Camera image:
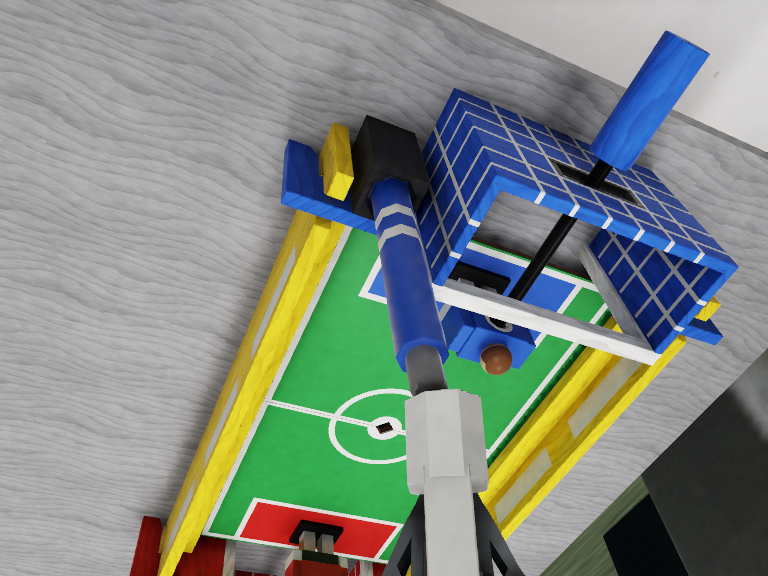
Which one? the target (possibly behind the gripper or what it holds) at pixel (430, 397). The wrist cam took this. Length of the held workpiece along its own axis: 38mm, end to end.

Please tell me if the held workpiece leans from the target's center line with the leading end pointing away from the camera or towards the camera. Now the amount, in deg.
20 degrees towards
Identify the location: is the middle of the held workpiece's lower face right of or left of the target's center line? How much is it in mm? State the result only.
2 mm right
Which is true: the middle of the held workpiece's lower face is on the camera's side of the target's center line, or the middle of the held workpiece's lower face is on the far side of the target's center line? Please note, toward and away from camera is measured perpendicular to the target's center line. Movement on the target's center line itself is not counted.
Camera's side
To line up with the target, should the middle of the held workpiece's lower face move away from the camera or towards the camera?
Away
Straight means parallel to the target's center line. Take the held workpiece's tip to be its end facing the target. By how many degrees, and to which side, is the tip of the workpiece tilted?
8° to the right
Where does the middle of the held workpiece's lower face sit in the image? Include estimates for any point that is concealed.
[442, 403]
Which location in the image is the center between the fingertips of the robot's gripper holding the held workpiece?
[448, 497]
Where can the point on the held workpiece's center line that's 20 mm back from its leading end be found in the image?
[448, 498]
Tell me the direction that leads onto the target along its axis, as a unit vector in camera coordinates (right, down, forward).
[-0.09, -0.60, 0.79]
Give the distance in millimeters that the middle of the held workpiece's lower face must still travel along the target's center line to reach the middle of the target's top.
4 mm
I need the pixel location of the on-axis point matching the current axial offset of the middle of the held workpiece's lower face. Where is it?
[433, 410]
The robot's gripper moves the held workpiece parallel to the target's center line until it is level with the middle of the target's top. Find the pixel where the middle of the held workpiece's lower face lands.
[440, 391]
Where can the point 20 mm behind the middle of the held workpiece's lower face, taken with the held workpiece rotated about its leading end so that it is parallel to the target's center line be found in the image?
[459, 481]
